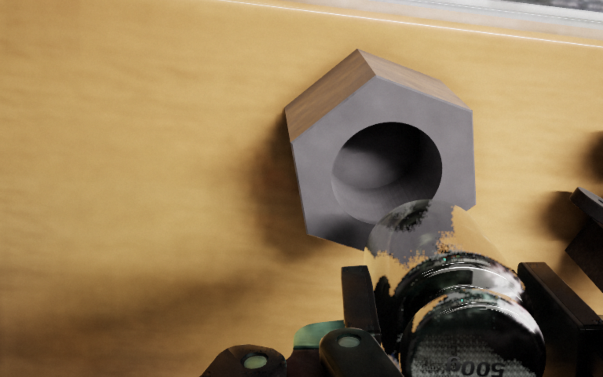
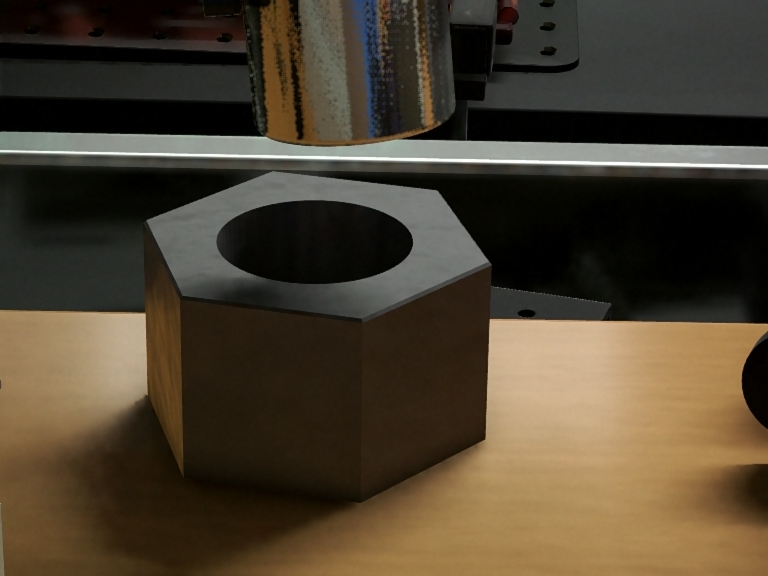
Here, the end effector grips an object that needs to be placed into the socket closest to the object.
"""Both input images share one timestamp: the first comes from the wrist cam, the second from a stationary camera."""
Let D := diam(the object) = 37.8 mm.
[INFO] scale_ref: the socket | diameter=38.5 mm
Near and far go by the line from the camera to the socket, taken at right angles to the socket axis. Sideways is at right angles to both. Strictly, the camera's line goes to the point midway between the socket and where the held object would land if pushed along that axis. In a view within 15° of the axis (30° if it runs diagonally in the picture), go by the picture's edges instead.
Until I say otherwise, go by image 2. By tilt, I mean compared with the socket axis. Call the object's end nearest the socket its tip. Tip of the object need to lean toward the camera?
No
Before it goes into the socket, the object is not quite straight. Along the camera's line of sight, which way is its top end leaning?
Away from the camera
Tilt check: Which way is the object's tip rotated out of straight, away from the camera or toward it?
The tip is rotated 8° toward the camera.
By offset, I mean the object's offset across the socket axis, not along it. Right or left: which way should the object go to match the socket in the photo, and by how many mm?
Left, 8 mm
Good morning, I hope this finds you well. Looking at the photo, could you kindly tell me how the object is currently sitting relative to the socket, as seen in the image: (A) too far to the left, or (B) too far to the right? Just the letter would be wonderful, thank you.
B
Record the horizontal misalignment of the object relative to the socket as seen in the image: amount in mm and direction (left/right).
8 mm right
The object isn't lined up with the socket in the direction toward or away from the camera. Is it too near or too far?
Too near
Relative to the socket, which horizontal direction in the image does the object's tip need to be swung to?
Left
